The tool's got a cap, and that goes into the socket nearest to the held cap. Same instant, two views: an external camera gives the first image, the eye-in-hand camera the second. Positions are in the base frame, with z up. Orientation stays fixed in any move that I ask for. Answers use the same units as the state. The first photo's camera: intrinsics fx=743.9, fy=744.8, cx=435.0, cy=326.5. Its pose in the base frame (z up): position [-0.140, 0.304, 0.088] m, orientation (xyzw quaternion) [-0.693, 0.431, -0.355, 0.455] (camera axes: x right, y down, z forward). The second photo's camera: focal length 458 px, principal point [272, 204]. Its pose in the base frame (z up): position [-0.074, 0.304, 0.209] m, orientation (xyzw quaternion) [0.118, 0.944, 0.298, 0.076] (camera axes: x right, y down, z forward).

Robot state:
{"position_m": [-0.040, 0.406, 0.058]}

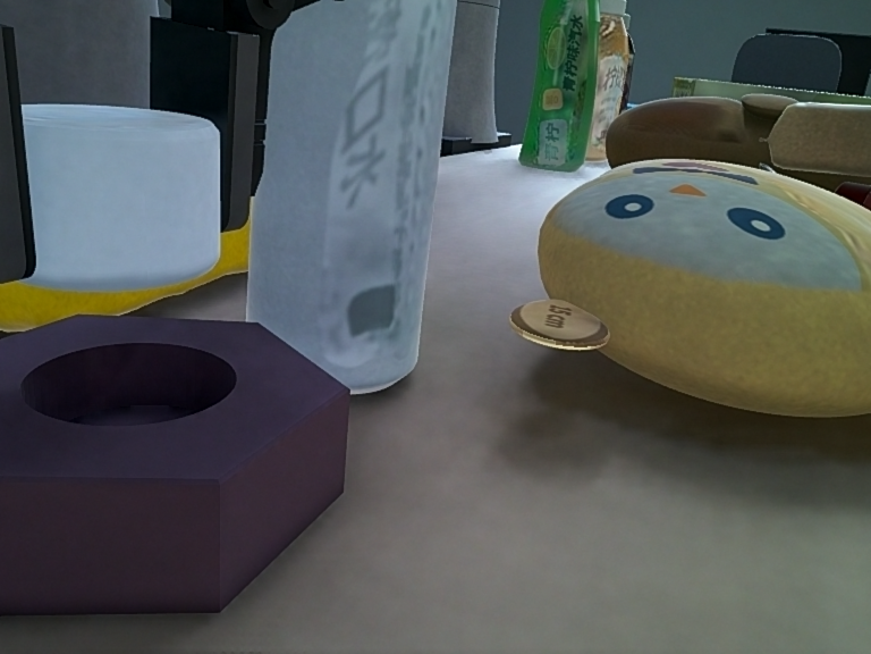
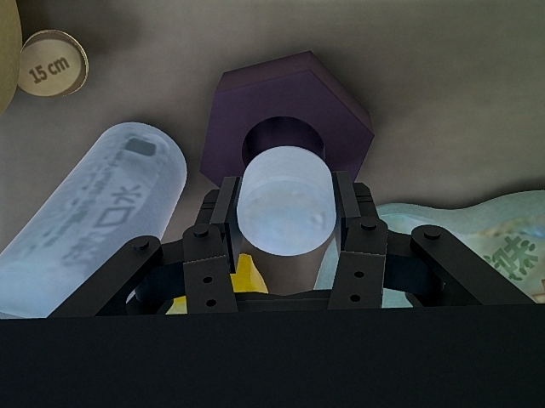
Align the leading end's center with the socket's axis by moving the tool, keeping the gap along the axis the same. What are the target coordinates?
[-0.037, 0.405, 0.058]
